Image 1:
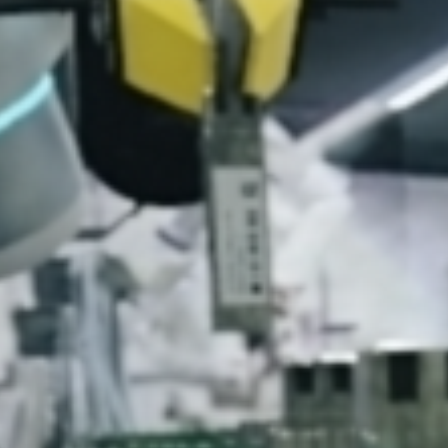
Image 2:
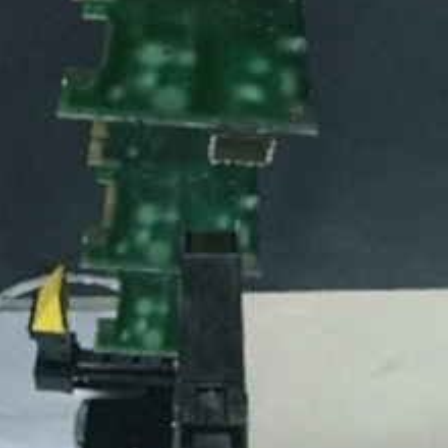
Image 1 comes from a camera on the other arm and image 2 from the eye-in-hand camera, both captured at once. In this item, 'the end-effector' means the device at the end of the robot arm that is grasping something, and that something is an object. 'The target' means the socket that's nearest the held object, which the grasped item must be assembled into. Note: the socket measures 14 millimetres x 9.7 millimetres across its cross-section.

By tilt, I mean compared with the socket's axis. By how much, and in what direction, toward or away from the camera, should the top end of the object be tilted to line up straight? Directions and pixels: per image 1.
4° toward the camera
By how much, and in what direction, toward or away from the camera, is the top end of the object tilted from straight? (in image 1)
4° away from the camera
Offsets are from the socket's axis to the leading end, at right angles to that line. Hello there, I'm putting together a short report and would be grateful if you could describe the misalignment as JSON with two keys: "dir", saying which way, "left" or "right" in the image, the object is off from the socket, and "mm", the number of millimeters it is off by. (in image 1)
{"dir": "left", "mm": 6.1}
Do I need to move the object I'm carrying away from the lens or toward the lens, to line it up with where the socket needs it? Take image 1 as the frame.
I need to move it away from the lens.
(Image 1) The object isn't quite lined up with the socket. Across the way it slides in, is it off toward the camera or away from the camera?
toward
